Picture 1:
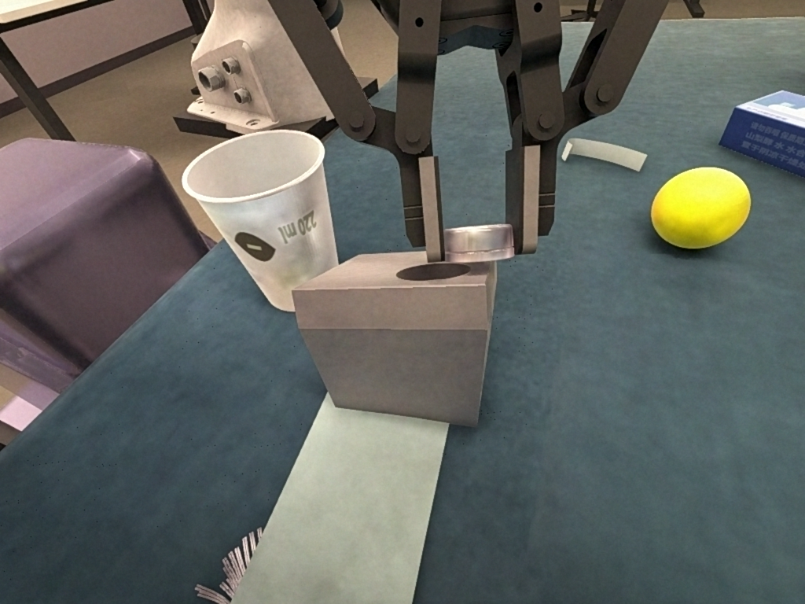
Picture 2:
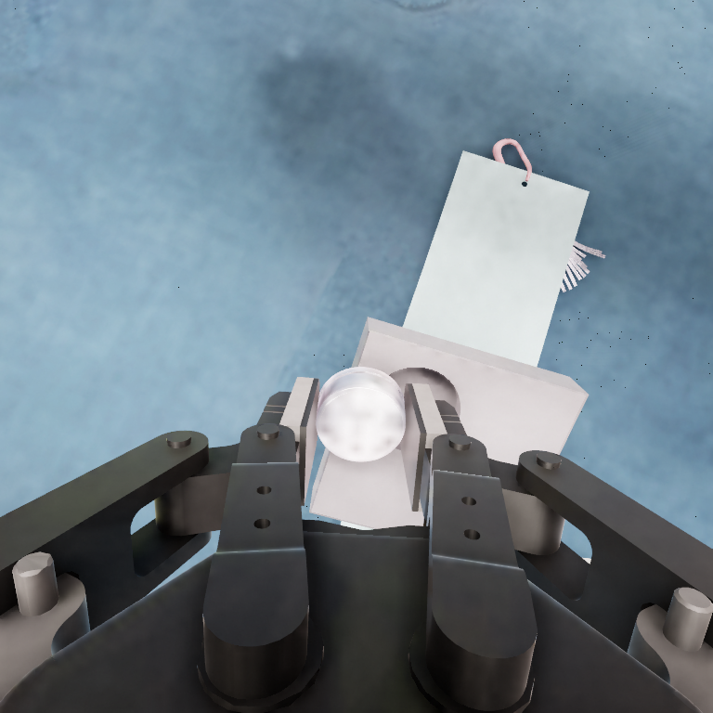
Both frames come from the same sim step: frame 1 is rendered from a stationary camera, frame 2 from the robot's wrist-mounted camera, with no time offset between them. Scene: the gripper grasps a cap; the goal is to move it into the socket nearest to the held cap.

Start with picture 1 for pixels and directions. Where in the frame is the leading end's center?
[477, 258]
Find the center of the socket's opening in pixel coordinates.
[433, 271]
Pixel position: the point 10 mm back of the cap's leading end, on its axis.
[476, 232]
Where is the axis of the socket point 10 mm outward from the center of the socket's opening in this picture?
[431, 246]
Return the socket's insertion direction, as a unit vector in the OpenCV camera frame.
[0.10, 0.95, 0.29]
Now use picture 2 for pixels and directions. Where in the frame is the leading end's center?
[361, 405]
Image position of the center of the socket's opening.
[414, 410]
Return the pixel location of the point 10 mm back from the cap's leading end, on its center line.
[360, 422]
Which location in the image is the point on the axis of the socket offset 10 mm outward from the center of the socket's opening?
[417, 424]
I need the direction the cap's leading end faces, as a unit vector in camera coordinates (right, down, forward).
[0.02, -0.42, 0.91]
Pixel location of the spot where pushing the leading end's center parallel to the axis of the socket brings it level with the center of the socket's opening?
[360, 400]
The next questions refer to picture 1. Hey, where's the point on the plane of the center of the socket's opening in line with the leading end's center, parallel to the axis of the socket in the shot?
[478, 268]
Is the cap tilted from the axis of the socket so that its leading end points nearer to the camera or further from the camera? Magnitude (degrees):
6° nearer
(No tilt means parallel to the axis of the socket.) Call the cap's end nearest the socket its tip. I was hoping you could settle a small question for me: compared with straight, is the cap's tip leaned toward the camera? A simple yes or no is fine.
Yes
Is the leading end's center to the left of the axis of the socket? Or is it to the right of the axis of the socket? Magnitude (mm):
17.9 mm right
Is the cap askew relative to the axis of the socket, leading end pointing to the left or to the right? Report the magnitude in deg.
0°
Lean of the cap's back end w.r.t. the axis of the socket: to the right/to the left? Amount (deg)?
0°
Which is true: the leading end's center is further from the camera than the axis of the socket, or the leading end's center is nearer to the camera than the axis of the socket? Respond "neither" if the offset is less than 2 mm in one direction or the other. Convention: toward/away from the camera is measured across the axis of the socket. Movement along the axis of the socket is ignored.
neither
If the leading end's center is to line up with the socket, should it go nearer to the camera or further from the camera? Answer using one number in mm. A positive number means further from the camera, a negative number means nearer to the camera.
1.2
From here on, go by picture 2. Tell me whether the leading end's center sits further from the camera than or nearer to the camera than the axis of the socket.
Nearer
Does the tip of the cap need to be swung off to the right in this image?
No.
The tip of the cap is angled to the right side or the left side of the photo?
It is angled to the right side.
